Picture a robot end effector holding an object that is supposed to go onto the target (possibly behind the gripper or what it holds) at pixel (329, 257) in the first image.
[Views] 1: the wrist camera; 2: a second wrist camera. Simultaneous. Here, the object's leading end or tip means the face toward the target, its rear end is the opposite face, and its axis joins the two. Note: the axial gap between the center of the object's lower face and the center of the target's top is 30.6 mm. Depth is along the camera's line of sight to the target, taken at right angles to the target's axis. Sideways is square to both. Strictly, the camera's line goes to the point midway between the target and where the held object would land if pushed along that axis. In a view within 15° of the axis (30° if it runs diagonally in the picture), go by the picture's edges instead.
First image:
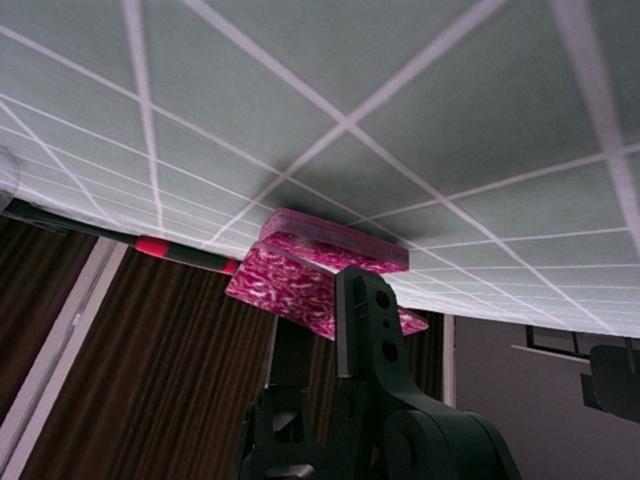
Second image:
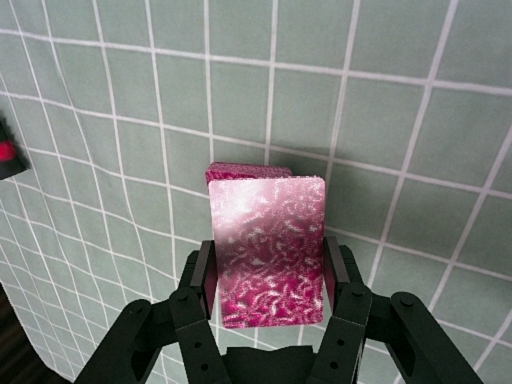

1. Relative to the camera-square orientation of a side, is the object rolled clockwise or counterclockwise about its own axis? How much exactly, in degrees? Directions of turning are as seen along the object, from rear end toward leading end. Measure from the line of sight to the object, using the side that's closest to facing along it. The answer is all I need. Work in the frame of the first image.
26 deg clockwise
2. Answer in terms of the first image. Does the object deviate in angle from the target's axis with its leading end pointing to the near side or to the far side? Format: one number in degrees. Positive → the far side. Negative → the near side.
24
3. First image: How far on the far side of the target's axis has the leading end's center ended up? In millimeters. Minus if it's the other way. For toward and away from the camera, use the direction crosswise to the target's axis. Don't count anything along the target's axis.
-27.9
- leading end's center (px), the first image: (321, 303)
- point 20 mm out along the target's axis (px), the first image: (323, 287)
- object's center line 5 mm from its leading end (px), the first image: (319, 312)
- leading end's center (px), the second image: (268, 254)
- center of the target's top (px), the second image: (251, 233)
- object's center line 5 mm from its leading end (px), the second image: (268, 258)
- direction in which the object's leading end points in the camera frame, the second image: [0.04, -0.30, 0.95]
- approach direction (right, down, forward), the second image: [0.39, -0.47, 0.79]
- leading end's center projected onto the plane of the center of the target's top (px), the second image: (286, 224)
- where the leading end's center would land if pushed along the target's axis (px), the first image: (332, 246)
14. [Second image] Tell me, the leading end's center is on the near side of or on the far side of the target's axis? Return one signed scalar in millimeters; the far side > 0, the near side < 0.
-23.2
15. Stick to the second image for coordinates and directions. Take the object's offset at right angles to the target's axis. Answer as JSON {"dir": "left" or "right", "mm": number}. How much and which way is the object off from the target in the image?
{"dir": "right", "mm": 15.5}
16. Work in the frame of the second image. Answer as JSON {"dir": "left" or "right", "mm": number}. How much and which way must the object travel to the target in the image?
{"dir": "left", "mm": 15.5}
